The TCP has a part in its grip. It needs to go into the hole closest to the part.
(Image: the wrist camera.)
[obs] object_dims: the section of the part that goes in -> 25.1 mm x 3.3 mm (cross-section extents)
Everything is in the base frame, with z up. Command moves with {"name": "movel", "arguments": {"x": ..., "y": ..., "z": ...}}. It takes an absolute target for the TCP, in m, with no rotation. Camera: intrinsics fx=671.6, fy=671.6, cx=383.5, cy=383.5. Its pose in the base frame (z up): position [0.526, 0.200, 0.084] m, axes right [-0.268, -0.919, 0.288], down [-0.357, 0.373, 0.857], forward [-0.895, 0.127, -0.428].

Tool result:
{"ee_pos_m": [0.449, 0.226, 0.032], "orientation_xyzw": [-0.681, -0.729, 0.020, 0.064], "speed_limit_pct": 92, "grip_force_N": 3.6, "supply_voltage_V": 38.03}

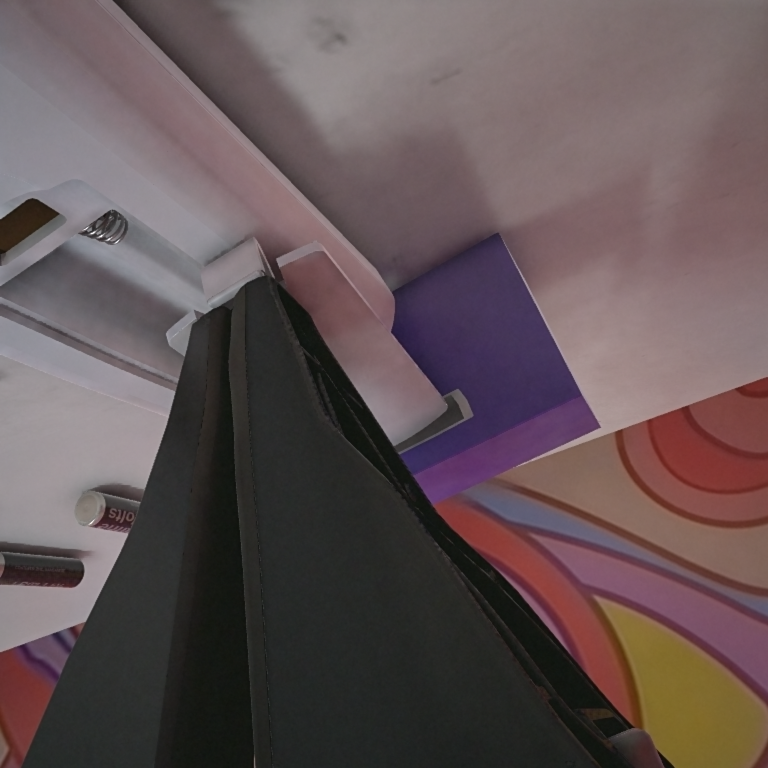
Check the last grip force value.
3.6 N
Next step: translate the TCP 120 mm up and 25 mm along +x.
{"name": "movel", "arguments": {"x": 0.474, "y": 0.226, "z": 0.152}}
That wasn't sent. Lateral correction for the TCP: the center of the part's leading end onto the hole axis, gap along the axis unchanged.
{"name": "movel", "arguments": {"x": 0.449, "y": 0.226, "z": 0.032}}
